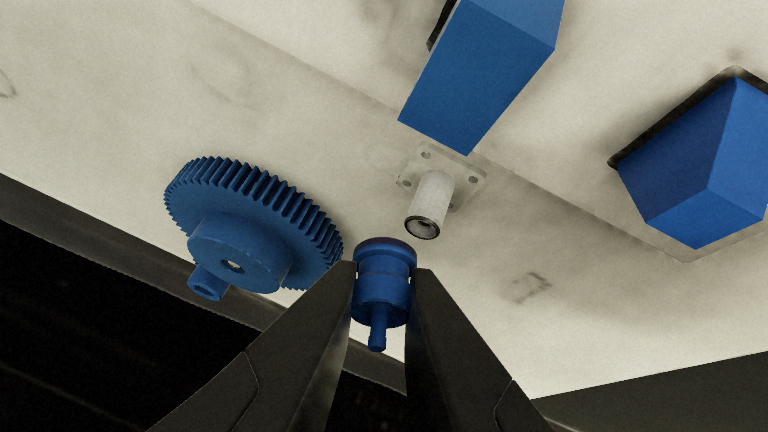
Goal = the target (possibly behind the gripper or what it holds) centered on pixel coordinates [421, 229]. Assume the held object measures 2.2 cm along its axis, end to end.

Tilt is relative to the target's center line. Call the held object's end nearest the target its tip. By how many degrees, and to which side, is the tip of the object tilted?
14° to the left
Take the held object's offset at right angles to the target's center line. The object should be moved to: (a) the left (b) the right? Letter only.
b
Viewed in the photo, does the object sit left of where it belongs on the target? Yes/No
Yes
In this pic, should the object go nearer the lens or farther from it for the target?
Nearer
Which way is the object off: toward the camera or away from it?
Away from the camera, 4.2 mm.
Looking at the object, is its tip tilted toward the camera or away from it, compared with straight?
away
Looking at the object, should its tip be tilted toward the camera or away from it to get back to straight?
toward
